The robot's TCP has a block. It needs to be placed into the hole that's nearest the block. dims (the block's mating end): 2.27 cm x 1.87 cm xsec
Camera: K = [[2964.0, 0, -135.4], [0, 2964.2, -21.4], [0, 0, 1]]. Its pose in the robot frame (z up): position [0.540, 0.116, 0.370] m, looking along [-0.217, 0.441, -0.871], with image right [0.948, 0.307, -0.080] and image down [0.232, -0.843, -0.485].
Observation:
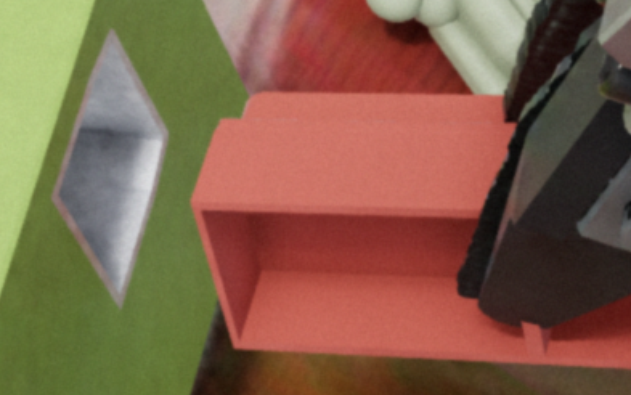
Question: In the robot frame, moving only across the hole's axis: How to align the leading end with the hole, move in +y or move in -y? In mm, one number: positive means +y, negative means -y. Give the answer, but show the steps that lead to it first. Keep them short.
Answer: Move down in the image ≈ -3.6 mm, along [0.12, -0.90, -0.42]
Move away from the camera ≈ 2.1 mm, along [0.25, 0.44, -0.86]
y: -3.6 × -0.9 + 2.1 × 0.44 = 4.2 mm
Answer: 4.2
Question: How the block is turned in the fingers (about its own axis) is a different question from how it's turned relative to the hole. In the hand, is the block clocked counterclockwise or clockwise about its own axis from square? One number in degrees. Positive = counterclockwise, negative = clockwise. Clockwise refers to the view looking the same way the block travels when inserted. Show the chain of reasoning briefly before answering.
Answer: Across its leading end, its midline runs from [212, 276] to [251, 156]
Square in the fingers, that would run from [216, 287] to [248, 146]
So it's rolled about 11° clockwise
Answer: -11
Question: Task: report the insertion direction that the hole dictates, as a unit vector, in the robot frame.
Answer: [-0.96, 0.00, -0.28]
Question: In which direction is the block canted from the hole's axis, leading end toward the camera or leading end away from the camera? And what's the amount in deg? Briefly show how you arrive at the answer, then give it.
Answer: Leading end at [232, 215]
20 mm back along its center line: [411, 221]
If it were straight, that would be at [409, 238]
The difference has a component of 1.4 px away from the camera
At about 2.63 px/mm, that's 1.4 / 2.63 = 0.5 mm
Its rear end leans asin(0.5 / 20) = 1° that way, so its leading end points toward the camera
Answer: toward, 1°
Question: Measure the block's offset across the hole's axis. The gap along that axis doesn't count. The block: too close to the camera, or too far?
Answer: Too close
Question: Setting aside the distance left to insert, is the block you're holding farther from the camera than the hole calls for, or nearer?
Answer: Nearer
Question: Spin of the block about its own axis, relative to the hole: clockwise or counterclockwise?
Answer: clockwise
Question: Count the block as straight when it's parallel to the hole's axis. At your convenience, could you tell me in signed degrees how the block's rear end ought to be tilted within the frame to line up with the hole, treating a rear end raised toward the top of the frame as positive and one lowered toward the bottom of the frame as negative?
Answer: -5°
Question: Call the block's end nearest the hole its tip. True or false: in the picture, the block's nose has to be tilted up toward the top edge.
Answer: True
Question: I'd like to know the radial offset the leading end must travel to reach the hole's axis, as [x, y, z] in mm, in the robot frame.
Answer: [0.1, 4.2, -0.3]
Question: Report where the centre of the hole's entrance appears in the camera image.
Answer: [114, 167]
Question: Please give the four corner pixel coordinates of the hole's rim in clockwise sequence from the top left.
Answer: [108, 36], [166, 142], [120, 295], [58, 195]
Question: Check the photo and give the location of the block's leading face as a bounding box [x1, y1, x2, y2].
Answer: [191, 101, 265, 344]
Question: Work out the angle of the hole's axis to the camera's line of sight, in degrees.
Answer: 68°
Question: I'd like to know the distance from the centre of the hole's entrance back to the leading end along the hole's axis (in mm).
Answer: 15.3 mm
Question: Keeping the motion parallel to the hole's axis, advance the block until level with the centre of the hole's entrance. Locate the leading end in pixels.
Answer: [103, 198]
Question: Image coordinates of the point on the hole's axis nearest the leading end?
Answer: [242, 183]
